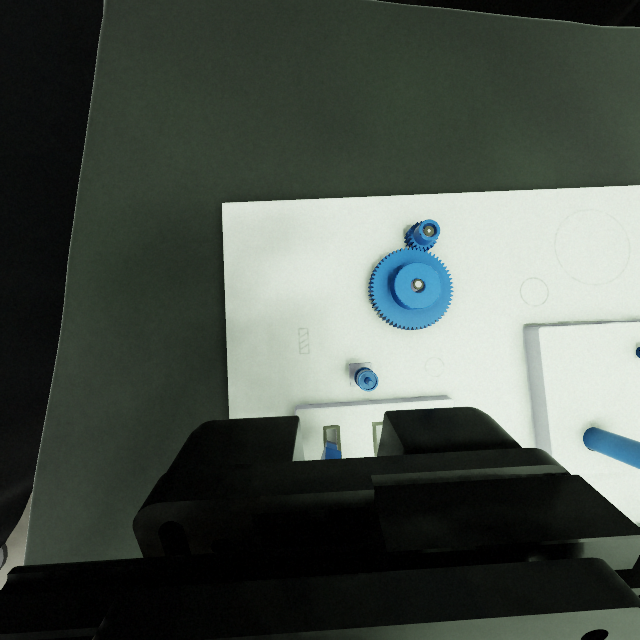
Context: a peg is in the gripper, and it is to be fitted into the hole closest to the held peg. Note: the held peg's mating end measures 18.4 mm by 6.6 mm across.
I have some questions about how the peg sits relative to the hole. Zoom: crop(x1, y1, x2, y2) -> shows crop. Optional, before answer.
crop(270, 390, 370, 490)
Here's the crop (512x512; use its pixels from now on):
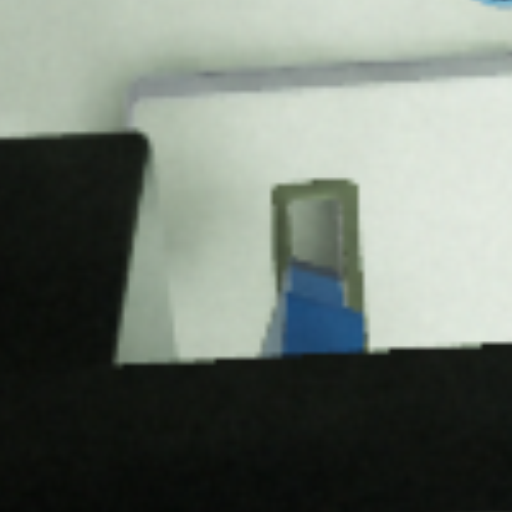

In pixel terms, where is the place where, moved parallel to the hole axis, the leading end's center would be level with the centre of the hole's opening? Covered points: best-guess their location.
(285, 262)

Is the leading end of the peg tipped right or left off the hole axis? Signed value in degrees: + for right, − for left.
2

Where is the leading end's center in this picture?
(293, 331)

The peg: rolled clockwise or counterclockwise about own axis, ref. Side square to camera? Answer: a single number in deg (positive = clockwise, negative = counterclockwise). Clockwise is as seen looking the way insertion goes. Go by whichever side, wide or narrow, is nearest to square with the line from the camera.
21

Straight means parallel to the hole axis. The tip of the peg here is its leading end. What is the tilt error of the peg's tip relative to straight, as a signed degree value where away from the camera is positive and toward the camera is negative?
-8°

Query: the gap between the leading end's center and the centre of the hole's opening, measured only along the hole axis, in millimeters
19.9 mm

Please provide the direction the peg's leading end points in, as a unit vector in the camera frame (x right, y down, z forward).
[-0.02, -0.09, 1.00]

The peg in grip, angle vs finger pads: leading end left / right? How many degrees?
Can't tell exactly from this view: somewhere between 8 degrees left and 27 degrees right. I'd look again from closer, or from another side.

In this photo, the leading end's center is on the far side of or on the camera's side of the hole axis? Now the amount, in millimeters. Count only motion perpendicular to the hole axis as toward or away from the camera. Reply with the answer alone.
Camera's side, 1.8 mm

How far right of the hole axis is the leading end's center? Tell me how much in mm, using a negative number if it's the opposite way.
-4.5

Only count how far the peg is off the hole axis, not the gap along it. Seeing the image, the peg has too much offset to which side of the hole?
The left

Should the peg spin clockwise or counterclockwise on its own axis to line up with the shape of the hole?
Counterclockwise
